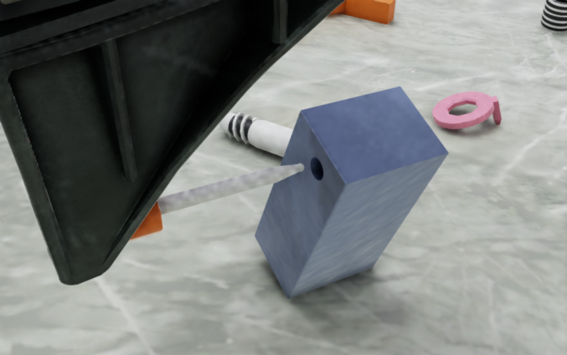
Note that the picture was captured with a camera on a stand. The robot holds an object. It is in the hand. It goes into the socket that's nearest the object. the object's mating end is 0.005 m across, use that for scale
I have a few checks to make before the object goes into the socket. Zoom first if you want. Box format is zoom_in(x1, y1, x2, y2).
zoom_in(200, 100, 340, 240)
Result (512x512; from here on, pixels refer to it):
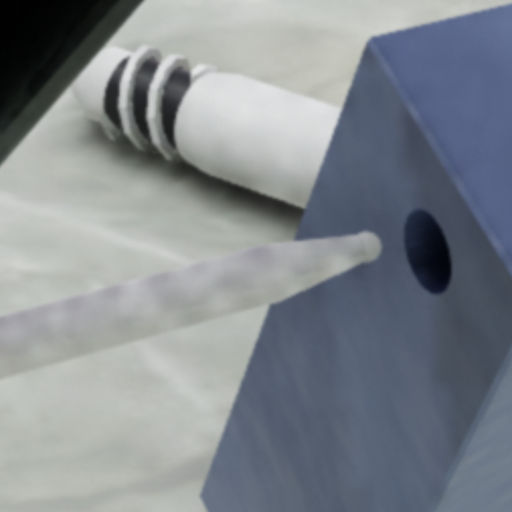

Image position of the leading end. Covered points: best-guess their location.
(379, 243)

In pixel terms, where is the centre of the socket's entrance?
(427, 251)

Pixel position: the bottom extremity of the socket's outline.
(439, 294)

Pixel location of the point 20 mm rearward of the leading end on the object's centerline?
(165, 302)

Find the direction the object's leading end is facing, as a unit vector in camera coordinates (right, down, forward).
[0.90, -0.25, 0.35]

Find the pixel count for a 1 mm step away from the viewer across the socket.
5.5

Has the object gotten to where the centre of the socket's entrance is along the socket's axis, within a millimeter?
No

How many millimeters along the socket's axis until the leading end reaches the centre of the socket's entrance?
4 mm

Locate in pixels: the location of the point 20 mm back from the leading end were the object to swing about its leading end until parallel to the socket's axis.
(172, 301)

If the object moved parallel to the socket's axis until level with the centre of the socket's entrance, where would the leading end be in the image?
(420, 231)

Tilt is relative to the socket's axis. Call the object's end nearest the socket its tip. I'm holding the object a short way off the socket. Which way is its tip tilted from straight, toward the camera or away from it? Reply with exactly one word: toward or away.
toward

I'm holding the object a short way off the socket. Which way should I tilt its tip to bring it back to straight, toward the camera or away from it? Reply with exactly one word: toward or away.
away
